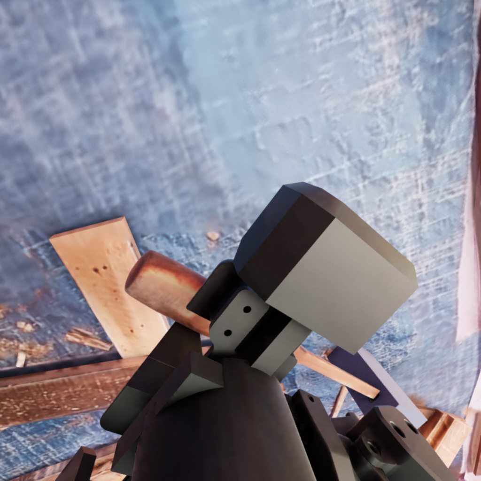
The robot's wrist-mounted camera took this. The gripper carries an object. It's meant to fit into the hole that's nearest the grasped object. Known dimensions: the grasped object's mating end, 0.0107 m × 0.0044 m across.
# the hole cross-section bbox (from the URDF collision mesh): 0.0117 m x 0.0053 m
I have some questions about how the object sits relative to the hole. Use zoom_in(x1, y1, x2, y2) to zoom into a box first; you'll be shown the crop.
zoom_in(320, 360, 420, 460)
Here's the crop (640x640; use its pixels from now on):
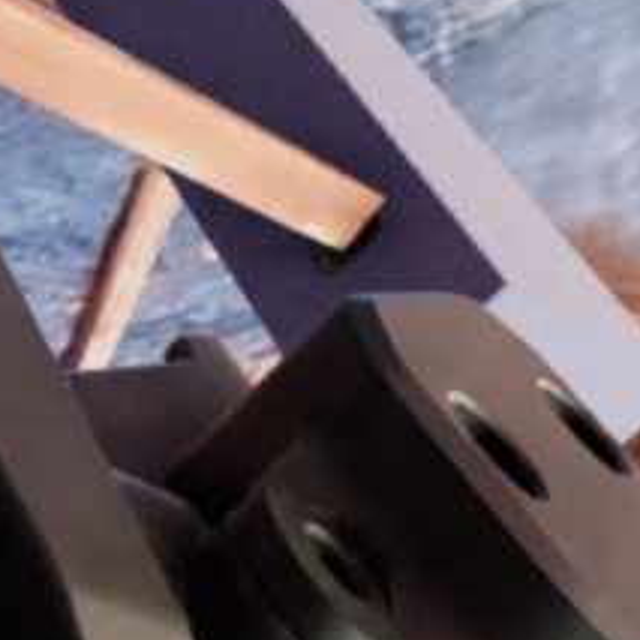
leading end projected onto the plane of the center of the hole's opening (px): [388, 237]

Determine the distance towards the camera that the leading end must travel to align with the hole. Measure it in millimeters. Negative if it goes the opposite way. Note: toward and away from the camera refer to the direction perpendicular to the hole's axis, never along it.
-6.2

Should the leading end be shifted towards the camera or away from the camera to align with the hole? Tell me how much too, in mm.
6.2 mm away

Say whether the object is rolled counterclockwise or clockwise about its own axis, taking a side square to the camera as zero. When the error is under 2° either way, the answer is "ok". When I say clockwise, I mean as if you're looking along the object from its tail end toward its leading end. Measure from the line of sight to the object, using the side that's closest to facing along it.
clockwise
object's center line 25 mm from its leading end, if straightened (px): [263, 168]
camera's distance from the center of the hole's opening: 33.5 cm

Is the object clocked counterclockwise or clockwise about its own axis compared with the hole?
counterclockwise
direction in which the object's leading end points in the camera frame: [0.77, 0.53, 0.37]
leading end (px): [362, 223]
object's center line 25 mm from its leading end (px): [261, 168]
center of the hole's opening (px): [344, 236]
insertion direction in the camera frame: [0.76, 0.53, 0.38]
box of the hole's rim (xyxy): [312, 202, 377, 271]
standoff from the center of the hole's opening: 6.9 mm
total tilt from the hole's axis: 0.6°
